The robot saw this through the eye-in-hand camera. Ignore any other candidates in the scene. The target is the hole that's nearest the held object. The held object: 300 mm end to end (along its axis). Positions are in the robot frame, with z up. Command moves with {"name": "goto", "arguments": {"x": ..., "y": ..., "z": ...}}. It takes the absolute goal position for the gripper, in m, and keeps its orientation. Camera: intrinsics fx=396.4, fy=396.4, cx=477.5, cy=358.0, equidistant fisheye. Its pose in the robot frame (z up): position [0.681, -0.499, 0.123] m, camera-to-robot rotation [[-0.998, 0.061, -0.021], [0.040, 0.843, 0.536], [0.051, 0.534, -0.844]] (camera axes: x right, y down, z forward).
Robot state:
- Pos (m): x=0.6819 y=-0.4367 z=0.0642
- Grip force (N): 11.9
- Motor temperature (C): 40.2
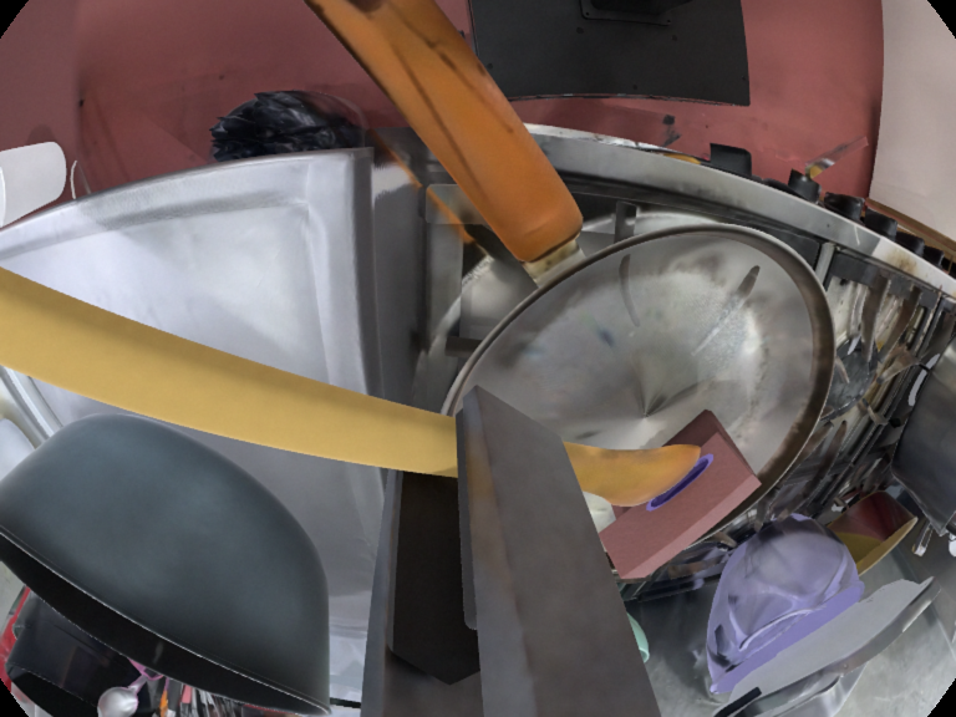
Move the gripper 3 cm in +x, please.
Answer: {"name": "goto", "arguments": {"x": 0.7119, "y": -0.4367, "z": 0.0642}}

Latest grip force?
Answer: 11.9 N

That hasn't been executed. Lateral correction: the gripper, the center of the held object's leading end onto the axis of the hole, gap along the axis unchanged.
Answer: {"name": "goto", "arguments": {"x": 0.6827, "y": -0.4355, "z": 0.0652}}
